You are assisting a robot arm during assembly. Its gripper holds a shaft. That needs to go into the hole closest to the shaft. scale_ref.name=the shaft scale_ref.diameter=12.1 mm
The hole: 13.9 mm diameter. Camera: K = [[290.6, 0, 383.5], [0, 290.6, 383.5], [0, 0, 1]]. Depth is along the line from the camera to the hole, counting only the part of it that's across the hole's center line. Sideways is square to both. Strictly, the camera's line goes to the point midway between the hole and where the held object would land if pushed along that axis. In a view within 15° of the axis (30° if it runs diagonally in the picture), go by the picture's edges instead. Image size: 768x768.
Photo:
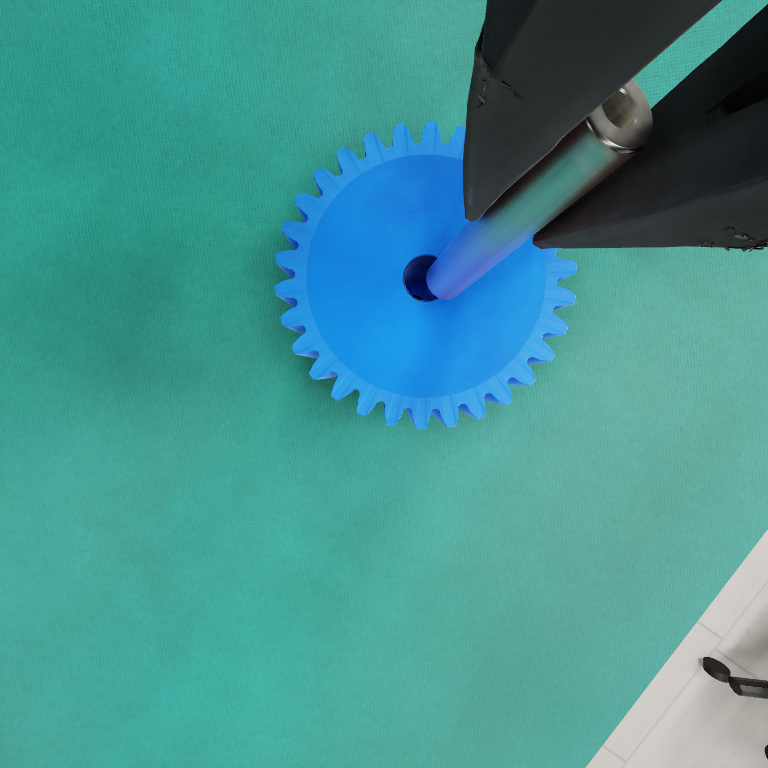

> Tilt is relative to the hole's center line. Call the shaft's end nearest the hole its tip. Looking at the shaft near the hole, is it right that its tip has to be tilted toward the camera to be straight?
No

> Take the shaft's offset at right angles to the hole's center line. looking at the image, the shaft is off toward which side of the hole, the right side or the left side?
the right side

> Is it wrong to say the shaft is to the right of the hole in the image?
No

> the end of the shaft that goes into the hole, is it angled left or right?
left

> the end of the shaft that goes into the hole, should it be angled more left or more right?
right

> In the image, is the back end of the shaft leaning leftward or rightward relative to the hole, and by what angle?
Rightward, 8°
